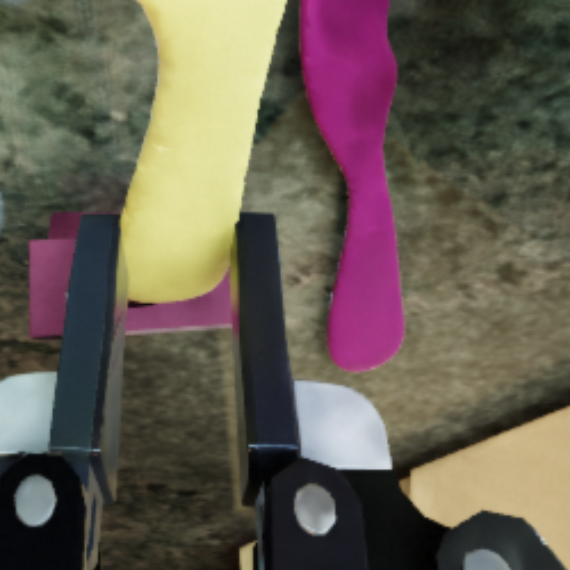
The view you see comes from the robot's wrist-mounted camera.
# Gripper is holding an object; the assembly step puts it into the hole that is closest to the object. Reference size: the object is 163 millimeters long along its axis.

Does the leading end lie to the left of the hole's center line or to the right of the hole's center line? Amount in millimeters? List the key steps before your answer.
Leading end at (163, 297), hole at (121, 293)
Gap along the axis ≈ 1.7 mm
Pushed straight in, it lands at (163, 297)
Its miss has a component of 41.5 px to the right
Scale that way ≈ 4.75 px/mm
Offset = 41.5 / 4.75 = 8.7 mm
Final answer: Right, 8.7 mm
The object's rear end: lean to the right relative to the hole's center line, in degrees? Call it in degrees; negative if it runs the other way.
0
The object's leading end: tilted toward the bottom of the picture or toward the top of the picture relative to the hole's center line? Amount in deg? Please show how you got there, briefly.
Leading end at (163, 297)
50 mm back along its center line: (175, 197)
If it were straight, that would be at (180, 272)
The difference has a component of 77.1 px toward the top of the picture
At about 6.87 px/mm, that's 77.1 / 6.87 = 11.2 mm
Its rear end leans asin(11.2 / 50) = 13° that way, so its leading end points toward the bottom of the picture
Final answer: Down, 13°
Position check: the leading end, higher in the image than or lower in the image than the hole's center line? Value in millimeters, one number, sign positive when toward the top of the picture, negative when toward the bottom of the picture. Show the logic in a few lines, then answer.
Leading end at (163, 297), hole at (121, 293)
Gap along the axis ≈ 1.7 mm
Pushed straight in, it lands at (163, 297)
Its miss has a component of 4.2 px toward the bottom of the picture
Scale that way ≈ 5.04 px/mm
Offset = 4.2 / 5.04 = 0.8 mm
Final answer: -0.8
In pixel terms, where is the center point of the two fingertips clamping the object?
(173, 246)
